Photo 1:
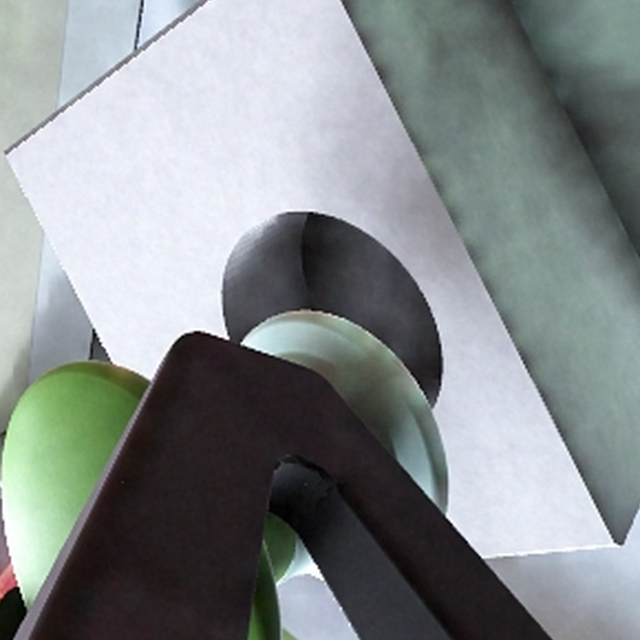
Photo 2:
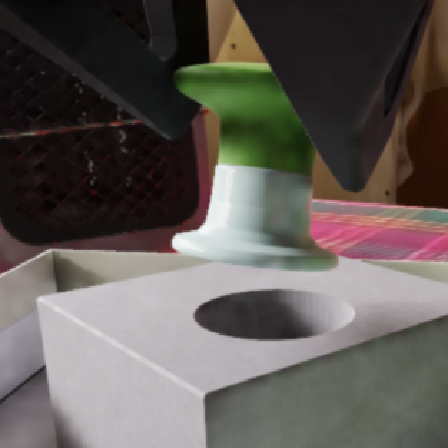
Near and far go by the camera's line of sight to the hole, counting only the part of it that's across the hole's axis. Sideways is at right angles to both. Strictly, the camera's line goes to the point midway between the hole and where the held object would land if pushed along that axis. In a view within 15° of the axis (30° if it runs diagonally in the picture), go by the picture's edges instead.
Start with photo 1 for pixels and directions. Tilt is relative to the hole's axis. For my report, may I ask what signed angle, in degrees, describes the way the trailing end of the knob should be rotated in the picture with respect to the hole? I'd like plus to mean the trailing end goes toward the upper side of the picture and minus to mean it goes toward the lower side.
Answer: -10.8°
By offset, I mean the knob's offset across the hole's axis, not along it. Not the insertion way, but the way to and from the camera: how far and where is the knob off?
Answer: 2.7 mm too close to the camera
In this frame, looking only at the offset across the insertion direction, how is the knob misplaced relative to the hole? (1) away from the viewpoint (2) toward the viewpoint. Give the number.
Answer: 2
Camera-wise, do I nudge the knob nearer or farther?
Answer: farther
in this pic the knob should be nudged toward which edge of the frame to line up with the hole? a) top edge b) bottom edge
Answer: a
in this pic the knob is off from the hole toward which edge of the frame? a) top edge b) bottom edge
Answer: b
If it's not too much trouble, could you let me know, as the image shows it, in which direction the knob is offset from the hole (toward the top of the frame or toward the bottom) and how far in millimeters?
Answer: Toward the bottom of the frame, 10.3 mm
